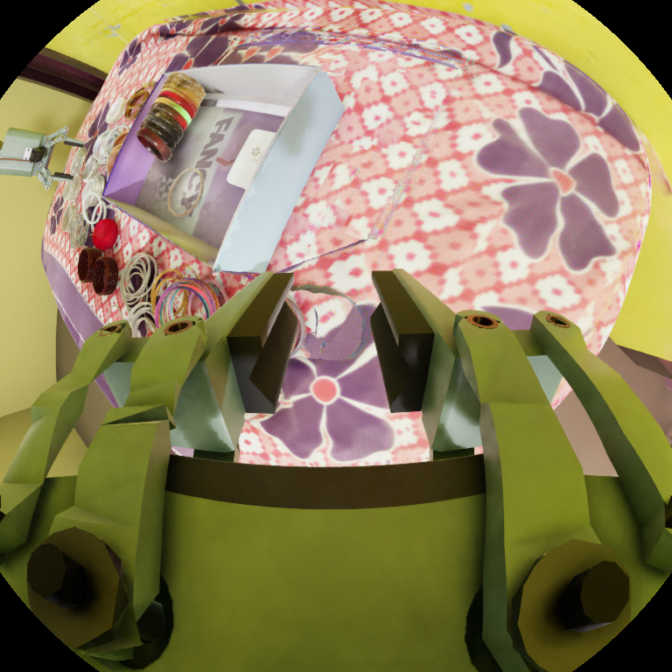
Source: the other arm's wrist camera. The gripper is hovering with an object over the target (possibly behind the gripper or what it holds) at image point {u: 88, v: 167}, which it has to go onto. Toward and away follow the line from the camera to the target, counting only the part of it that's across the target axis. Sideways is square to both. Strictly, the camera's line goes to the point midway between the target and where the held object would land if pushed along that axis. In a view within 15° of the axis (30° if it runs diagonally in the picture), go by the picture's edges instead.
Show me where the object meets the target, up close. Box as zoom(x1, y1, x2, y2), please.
zoom(40, 110, 140, 210)
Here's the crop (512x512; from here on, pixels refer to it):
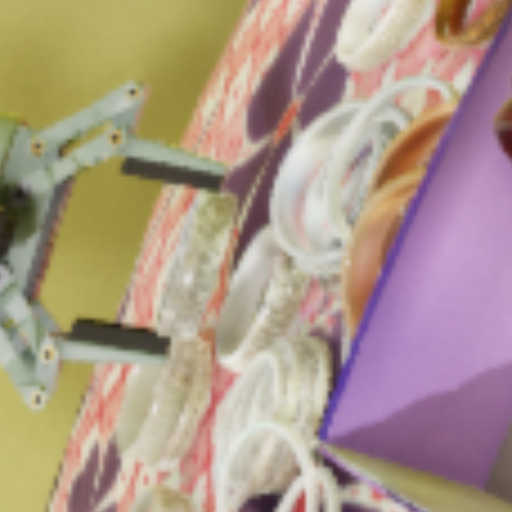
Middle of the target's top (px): (246, 293)
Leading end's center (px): (213, 267)
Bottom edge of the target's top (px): (220, 365)
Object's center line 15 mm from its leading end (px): (183, 262)
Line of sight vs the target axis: 71°
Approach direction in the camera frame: [0.29, -0.13, 0.95]
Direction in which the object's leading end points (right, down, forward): [0.48, -0.09, 0.87]
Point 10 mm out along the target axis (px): (227, 288)
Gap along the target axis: 14 mm
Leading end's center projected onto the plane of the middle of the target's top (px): (239, 274)
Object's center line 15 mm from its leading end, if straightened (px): (185, 260)

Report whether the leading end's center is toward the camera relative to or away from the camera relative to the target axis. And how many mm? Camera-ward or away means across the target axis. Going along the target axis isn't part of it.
Unclear from this view: probably between 2 mm toward and 27 mm away. A closer look or another angle would help.

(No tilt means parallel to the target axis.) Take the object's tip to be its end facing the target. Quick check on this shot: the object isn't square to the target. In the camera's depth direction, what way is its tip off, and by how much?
Toward the camera, 12°

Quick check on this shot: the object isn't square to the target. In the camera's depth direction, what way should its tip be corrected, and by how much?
Away from the camera, 12°

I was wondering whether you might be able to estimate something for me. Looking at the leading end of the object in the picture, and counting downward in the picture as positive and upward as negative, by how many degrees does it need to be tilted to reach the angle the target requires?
+3°
